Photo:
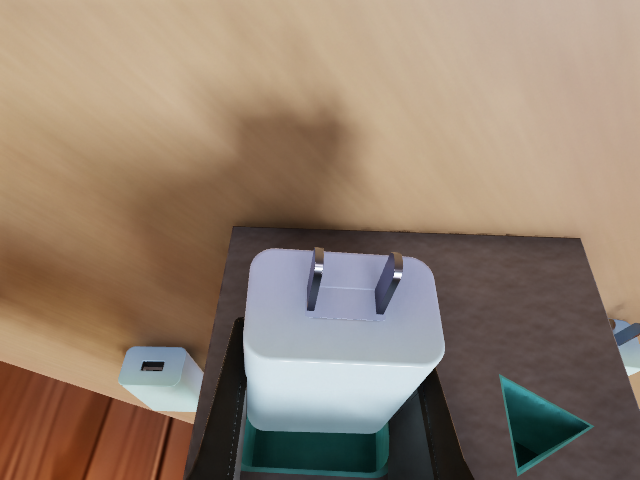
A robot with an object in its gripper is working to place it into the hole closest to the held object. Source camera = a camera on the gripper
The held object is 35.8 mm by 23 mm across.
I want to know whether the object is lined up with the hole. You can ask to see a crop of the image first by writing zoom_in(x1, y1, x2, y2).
zoom_in(170, 160, 490, 480)
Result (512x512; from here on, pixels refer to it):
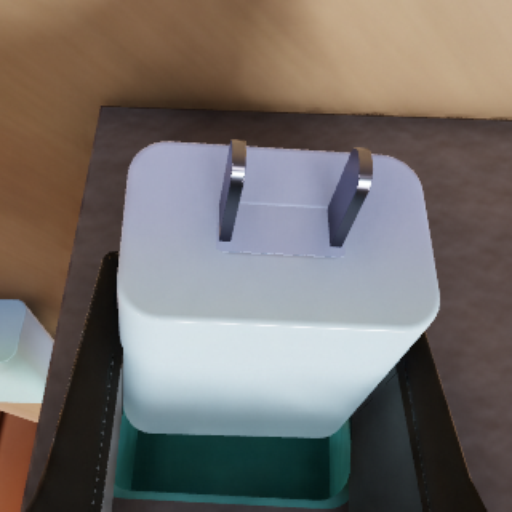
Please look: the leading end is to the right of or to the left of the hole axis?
Right
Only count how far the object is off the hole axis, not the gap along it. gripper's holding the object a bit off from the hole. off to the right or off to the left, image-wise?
to the right
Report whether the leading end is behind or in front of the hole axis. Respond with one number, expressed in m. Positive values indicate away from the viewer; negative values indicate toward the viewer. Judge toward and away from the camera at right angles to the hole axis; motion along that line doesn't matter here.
0.0037
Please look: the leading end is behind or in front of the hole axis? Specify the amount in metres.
Behind, 0.0037 m
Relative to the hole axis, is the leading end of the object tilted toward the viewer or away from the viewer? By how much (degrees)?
Away, 1°
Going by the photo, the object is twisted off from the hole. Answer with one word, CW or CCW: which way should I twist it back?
CW
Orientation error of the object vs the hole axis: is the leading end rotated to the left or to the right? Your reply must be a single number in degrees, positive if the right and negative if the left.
-7
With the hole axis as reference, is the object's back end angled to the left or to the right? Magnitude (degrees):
Right, 7°
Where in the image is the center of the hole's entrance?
(228, 404)
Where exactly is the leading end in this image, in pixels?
(235, 363)
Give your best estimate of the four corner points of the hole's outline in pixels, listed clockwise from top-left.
(121, 319), (346, 329), (352, 502), (96, 488)
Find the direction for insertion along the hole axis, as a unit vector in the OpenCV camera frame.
[0.01, 0.59, 0.81]
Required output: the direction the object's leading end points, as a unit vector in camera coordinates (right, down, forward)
[-0.11, 0.58, 0.81]
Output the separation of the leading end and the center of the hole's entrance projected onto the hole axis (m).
0.0101 m
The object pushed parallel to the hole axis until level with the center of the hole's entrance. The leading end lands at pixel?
(236, 382)
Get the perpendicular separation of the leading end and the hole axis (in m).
0.0040 m
